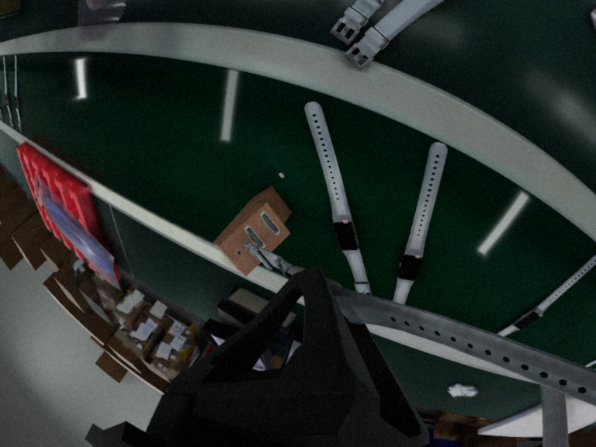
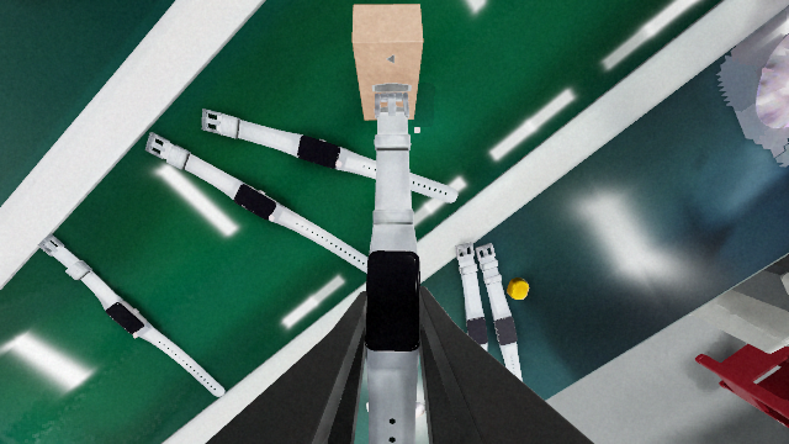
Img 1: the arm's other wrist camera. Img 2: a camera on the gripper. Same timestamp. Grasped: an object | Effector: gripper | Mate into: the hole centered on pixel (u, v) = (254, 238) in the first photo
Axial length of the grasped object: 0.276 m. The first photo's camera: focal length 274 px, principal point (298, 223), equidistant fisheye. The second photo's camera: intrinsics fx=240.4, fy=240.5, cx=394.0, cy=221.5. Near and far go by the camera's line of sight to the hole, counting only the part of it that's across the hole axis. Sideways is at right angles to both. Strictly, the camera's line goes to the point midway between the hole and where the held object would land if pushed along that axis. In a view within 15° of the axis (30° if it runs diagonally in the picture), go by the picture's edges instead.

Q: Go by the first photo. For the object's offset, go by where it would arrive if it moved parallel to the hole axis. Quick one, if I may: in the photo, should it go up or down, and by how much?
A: Up, 12 mm
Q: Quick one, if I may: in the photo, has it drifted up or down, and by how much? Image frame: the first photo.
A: Down, 12 mm
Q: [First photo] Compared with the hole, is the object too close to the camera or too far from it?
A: Too close
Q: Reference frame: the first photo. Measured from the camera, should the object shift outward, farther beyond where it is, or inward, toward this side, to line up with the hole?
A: Outward
